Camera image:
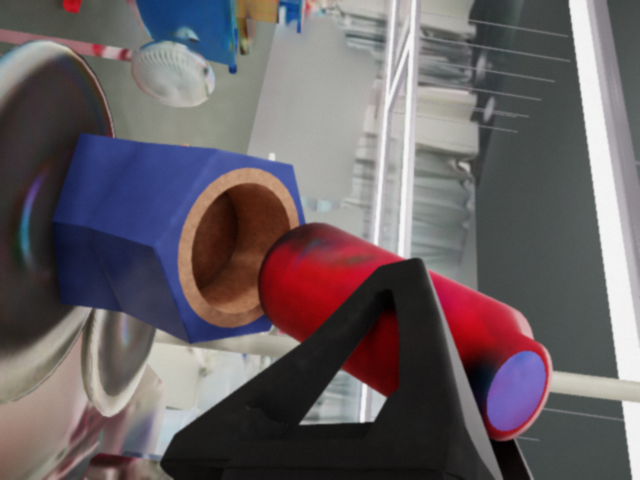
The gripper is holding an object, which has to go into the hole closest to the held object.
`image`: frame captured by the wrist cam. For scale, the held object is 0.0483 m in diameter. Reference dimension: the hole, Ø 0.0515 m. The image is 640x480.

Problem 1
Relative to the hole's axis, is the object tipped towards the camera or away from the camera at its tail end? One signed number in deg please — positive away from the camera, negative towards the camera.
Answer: -20
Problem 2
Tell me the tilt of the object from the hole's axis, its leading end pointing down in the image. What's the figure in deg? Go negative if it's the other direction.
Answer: -7
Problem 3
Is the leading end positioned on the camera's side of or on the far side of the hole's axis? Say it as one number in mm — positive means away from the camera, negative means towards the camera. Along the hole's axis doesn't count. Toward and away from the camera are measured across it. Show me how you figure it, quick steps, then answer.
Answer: Leading end at (307, 277), hole at (245, 248)
Gap along the axis ≈ 11.0 mm
Pushed straight in, it lands at (288, 272)
Its miss has a component of 47.2 px away from the camera
Scale that way ≈ 1.66 px/mm
Offset = 47.2 / 1.66 = 28.4 mm
Answer: 28.4
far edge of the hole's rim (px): (287, 260)
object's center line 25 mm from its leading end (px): (338, 294)
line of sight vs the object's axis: 32 deg
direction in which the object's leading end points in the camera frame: [-0.49, -0.19, 0.85]
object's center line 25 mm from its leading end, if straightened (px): (356, 291)
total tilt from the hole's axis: 21 deg
